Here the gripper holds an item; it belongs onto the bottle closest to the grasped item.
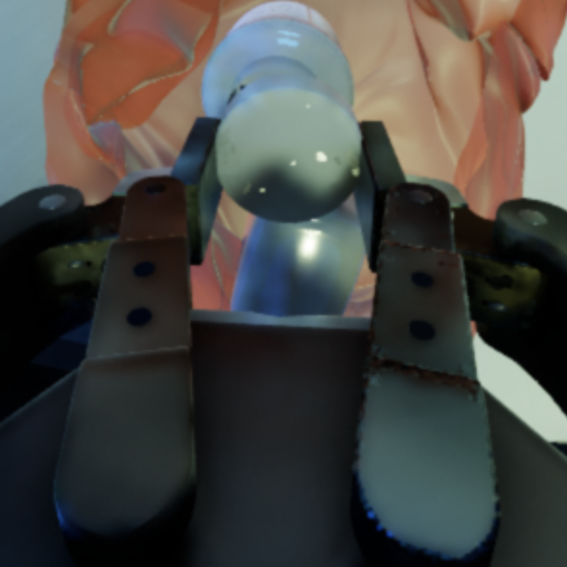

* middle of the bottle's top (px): (274, 116)
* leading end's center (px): (288, 141)
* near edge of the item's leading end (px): (295, 73)
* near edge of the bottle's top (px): (278, 68)
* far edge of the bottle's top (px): (270, 161)
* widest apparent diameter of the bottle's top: 99 px
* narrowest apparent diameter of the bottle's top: 92 px
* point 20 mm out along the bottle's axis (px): (271, 139)
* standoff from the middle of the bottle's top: 20 mm
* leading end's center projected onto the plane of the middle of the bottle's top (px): (289, 117)
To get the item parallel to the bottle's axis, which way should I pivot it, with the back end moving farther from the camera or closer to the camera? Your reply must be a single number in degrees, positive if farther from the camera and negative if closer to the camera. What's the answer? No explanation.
-3
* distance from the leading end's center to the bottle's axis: 5 mm
